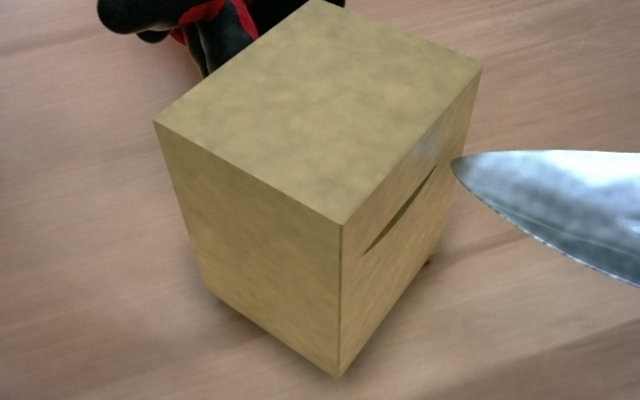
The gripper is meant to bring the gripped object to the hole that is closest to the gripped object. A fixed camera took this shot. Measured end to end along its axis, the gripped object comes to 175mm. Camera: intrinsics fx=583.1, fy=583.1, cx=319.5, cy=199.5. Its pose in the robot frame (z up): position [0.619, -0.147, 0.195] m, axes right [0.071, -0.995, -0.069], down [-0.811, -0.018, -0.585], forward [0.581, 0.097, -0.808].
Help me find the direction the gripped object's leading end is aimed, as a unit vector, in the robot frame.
[0.47, 0.87, -0.12]
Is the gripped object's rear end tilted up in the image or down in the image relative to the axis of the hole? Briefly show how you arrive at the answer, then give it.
Leading end at (450, 161)
30 mm back along its center line: (555, 195)
If it were straight, that would be at (550, 208)
The difference has a component of 13.8 px up in the image
At about 3.8 px/mm, that's 13.8 / 3.8 = 3.6 mm
Its rear end leans asin(3.6 / 30) = 7° that way, so its leading end points down in the image
Final answer: up
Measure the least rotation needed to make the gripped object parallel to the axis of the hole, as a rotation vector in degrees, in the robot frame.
[6, -4, -4]
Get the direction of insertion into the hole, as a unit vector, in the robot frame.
[0.53, 0.85, 0.00]
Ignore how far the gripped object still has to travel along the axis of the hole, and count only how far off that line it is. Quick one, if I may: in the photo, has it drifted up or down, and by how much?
Up, 19.1 mm
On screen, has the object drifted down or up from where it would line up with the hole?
Up
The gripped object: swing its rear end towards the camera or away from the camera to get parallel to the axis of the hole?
away
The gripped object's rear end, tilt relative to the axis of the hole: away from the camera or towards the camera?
towards
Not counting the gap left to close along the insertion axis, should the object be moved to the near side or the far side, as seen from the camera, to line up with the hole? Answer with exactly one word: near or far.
near
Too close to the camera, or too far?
Too far.
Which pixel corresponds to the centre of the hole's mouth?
(400, 212)
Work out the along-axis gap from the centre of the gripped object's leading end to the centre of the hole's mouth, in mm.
3.2 mm
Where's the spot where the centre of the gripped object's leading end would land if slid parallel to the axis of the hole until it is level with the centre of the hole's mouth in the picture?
(440, 157)
